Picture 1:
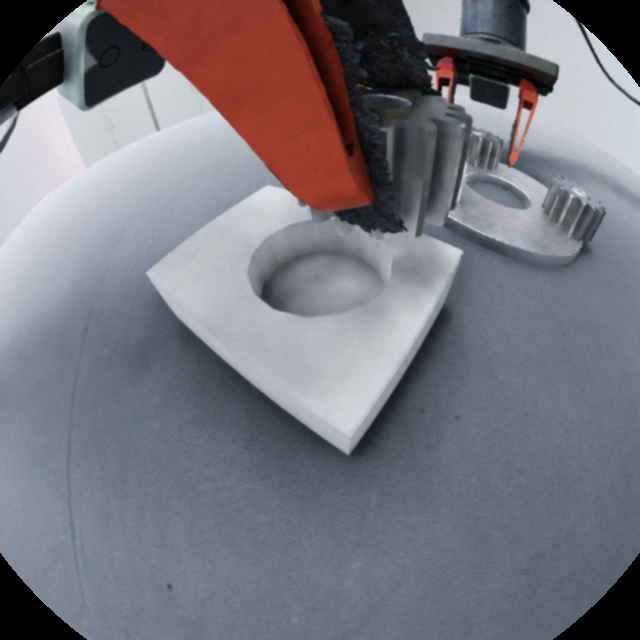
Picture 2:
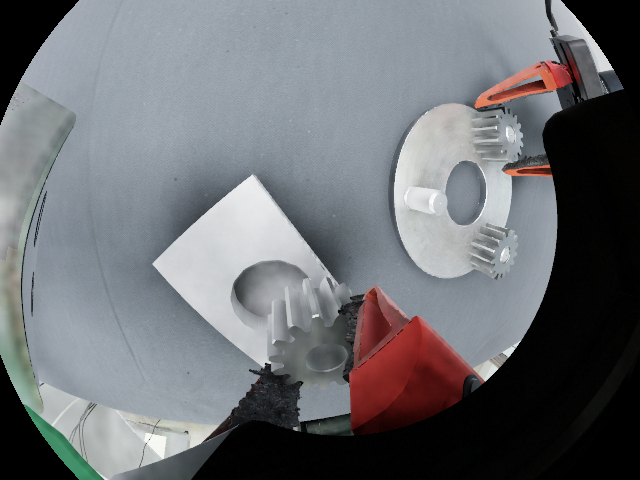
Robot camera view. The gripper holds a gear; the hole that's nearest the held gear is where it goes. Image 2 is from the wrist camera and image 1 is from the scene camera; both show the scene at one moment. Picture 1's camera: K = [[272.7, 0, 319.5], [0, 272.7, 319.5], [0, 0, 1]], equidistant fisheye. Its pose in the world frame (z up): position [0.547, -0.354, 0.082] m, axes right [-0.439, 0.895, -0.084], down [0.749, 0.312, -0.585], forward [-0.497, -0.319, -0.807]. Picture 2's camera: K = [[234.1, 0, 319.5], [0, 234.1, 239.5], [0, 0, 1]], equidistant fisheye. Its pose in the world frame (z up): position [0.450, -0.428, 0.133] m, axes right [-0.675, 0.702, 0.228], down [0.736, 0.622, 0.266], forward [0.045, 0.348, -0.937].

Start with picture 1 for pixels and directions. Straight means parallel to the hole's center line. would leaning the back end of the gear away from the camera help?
yes
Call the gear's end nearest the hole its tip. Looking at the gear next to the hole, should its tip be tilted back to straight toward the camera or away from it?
Its tip should be tilted back toward the camera.
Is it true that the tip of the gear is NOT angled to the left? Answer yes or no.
yes
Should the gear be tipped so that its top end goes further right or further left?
right
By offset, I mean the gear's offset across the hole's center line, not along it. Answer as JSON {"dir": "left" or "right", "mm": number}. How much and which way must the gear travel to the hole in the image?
{"dir": "left", "mm": 16.9}
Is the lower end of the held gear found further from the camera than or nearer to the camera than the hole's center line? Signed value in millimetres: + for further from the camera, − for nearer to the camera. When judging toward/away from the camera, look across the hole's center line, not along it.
6.1
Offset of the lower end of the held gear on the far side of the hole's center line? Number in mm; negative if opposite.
6.1
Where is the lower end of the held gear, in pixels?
(376, 190)
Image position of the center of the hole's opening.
(318, 257)
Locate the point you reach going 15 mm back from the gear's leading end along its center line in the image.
(376, 139)
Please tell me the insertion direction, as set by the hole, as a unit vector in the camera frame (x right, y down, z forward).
[0.08, 0.58, 0.81]
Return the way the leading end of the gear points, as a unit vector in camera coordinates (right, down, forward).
[0.12, 0.52, 0.85]
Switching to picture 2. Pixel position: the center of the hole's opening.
(273, 299)
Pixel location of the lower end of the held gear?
(315, 317)
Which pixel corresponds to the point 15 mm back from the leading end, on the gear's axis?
(321, 340)
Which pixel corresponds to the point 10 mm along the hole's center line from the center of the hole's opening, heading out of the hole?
(274, 310)
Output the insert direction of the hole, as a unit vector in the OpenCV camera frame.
[-0.23, -0.27, 0.94]
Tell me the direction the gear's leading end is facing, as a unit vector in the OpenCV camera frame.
[-0.17, -0.33, 0.93]
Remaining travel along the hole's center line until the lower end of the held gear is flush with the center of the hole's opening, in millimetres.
19.1 mm
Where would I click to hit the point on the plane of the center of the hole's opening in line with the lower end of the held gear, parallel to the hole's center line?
(307, 297)
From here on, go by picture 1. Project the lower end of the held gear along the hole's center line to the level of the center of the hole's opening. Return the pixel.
(373, 244)
